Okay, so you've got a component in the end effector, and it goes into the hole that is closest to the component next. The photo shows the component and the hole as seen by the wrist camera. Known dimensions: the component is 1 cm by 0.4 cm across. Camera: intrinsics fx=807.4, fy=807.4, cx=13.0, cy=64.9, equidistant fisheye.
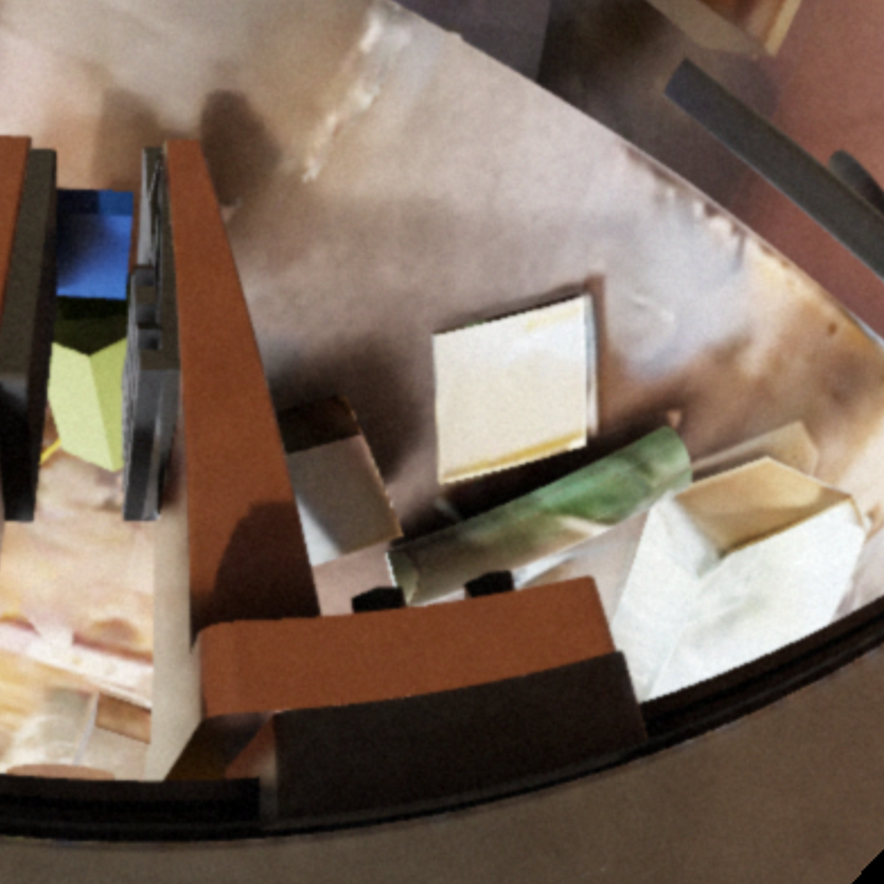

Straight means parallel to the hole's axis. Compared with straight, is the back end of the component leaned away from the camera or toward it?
Toward the camera
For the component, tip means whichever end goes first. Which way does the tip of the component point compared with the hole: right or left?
Left
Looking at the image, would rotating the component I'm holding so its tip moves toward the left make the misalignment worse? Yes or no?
Yes
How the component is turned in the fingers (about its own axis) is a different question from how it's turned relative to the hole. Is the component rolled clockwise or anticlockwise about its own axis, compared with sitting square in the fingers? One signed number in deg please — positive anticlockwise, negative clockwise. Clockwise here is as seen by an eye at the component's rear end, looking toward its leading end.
-1.6
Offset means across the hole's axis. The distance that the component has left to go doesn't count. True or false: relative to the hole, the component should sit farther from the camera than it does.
True
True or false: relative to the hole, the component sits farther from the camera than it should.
False
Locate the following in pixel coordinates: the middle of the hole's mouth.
(92, 307)
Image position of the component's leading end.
(89, 285)
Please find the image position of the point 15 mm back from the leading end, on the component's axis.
(91, 217)
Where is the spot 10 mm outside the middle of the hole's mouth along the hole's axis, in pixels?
(81, 256)
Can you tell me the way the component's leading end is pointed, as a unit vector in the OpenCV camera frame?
[0.06, 0.77, 0.64]
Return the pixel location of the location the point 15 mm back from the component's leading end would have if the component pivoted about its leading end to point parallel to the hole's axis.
(73, 201)
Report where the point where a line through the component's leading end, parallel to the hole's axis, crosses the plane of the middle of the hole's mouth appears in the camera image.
(96, 315)
